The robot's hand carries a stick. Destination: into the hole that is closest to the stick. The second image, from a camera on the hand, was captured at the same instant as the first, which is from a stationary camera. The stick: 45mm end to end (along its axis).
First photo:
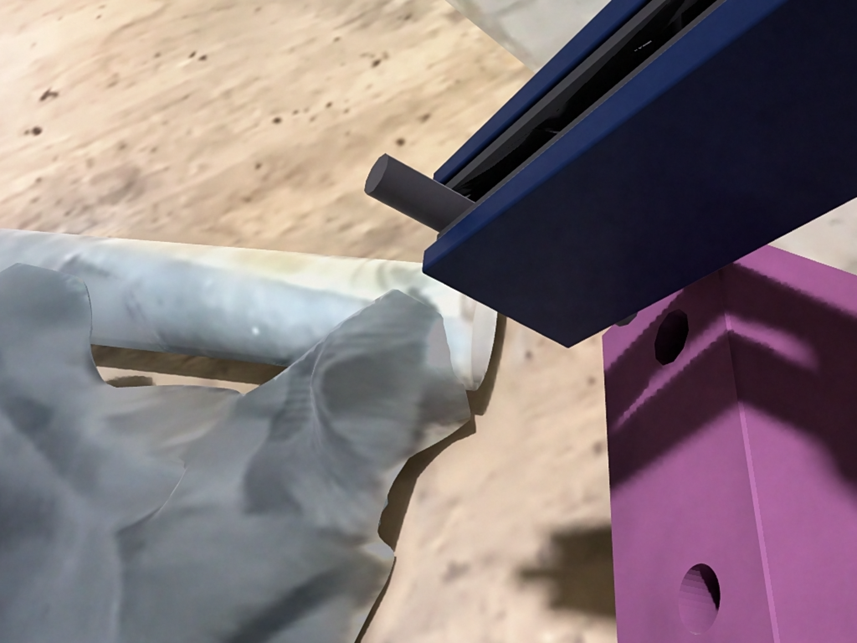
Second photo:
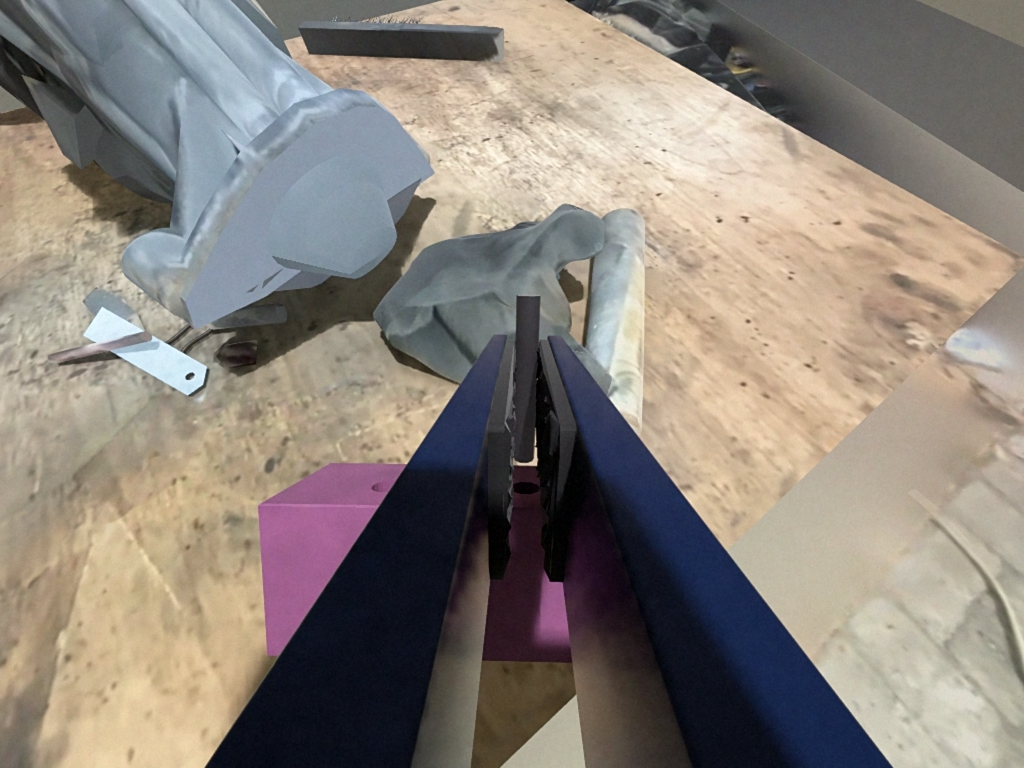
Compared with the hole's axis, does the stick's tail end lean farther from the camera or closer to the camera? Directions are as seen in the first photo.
closer

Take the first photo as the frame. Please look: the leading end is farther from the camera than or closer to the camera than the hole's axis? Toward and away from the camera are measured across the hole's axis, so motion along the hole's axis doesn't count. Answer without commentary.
closer

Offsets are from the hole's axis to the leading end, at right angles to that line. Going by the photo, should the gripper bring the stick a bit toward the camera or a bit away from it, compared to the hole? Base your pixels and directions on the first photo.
A bit away from the camera, 3 mm.

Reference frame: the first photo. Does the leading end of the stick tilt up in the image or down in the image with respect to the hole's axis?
down

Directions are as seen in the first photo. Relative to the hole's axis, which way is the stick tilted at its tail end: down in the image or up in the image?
up
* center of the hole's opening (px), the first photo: (671, 337)
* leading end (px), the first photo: (627, 308)
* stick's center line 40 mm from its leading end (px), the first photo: (407, 190)
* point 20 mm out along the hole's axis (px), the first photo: (558, 303)
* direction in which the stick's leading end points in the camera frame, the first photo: [0.82, 0.38, 0.42]
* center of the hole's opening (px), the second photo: (525, 487)
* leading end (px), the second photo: (523, 457)
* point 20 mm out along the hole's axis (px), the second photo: (525, 422)
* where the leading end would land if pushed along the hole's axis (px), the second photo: (523, 493)
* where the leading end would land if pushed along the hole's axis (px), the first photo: (686, 326)
